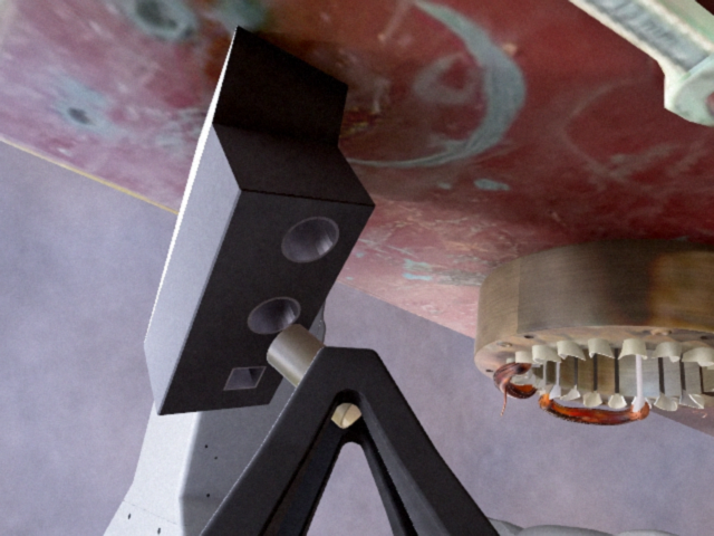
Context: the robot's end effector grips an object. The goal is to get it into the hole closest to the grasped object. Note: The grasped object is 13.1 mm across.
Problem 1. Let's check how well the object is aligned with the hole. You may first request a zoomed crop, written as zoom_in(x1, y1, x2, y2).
zoom_in(200, 280, 320, 400)
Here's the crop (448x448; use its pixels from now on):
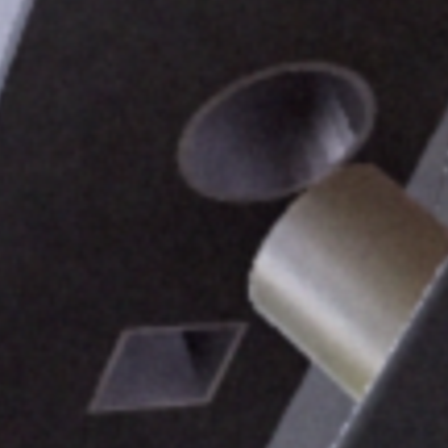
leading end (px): [316, 236]
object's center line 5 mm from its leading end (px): [364, 278]
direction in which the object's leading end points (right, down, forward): [-0.73, -0.53, 0.42]
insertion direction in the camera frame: [-0.38, -0.69, 0.62]
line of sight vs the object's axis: 64 deg
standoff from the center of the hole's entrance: 11.6 mm
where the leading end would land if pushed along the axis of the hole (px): [270, 118]
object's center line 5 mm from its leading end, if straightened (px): [338, 291]

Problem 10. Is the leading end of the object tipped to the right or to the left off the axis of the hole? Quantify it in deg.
left, 24 deg

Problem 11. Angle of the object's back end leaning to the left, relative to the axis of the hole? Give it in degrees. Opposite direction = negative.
-24

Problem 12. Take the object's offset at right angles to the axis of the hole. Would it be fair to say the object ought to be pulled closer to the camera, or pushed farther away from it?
pushed

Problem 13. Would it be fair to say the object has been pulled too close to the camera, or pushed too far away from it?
pulled

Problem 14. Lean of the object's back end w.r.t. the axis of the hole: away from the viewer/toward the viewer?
away

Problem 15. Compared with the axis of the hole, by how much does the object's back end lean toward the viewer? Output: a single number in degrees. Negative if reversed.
-6
